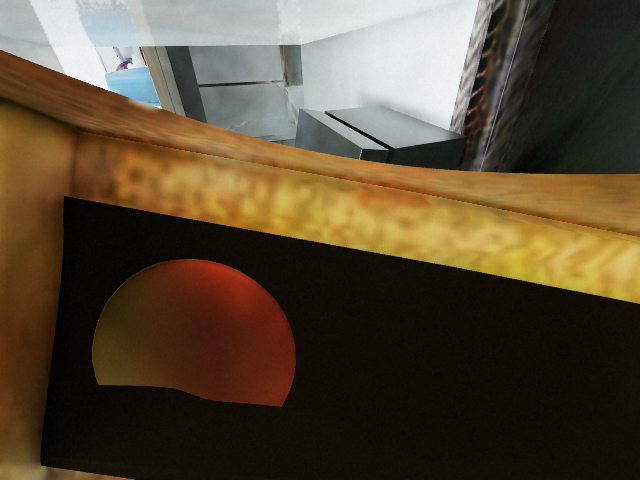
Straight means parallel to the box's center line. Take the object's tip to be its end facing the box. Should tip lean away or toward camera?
toward
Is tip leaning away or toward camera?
away
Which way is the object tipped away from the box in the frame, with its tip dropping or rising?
dropping
